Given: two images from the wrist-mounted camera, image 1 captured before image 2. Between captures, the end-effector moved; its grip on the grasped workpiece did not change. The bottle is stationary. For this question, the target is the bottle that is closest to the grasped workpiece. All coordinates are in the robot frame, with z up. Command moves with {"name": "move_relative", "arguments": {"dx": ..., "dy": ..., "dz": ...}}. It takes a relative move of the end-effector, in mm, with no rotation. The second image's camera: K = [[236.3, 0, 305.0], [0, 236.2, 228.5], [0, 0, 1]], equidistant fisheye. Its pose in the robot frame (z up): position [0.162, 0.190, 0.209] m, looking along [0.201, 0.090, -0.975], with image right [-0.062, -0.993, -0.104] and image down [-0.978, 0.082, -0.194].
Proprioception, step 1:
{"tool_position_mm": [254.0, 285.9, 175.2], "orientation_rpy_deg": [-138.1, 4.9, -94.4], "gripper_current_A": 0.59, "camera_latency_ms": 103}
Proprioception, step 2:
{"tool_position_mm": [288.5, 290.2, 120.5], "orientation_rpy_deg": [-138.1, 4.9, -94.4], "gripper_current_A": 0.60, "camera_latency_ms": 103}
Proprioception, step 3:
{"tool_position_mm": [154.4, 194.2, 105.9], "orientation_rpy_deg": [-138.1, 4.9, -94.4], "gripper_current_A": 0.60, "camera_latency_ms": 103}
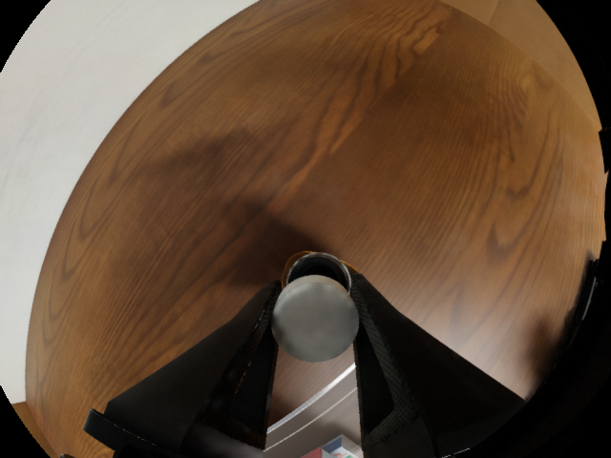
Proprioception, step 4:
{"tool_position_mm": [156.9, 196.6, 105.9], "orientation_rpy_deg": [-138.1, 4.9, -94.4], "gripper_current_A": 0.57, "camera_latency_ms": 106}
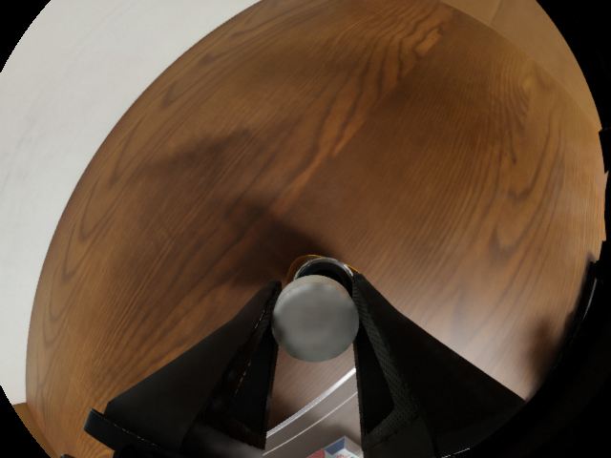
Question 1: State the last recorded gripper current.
0.57 A
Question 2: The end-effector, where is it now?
[156.9, 196.6, 105.9]
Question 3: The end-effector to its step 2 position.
{"name": "move_relative", "arguments": {"dx": 131.6, "dy": 93.6, "dz": 14.6}}
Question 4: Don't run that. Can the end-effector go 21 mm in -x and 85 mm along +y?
{"name": "move_relative", "arguments": {"dx": -21.0, "dy": 85.0, "dz": 0.0}}
